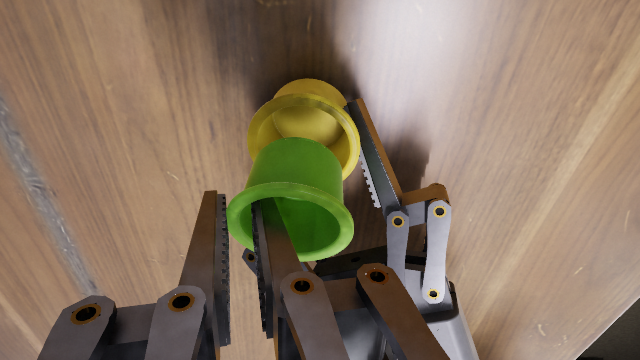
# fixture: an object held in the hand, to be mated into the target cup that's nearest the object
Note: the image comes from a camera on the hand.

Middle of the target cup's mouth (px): [302, 148]
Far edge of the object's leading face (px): [293, 191]
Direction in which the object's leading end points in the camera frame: [0.07, -0.75, 0.66]
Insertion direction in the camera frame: [0.07, -0.61, 0.79]
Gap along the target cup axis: 14 mm
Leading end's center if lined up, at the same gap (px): [299, 166]
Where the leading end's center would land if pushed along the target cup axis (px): [302, 149]
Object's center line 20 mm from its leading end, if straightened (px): [293, 195]
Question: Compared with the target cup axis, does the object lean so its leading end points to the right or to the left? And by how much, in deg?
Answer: 2 degrees left
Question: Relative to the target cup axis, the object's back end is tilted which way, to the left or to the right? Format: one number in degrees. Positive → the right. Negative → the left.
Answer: +2
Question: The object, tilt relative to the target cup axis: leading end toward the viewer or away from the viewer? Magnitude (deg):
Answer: 10 degrees toward
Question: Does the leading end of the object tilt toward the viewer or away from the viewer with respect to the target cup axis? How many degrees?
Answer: 10 degrees toward
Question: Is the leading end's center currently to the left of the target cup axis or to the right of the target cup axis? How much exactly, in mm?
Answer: 0 mm
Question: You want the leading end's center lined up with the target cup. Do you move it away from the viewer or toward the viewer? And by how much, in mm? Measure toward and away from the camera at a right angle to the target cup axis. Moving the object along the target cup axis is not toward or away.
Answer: 0 mm
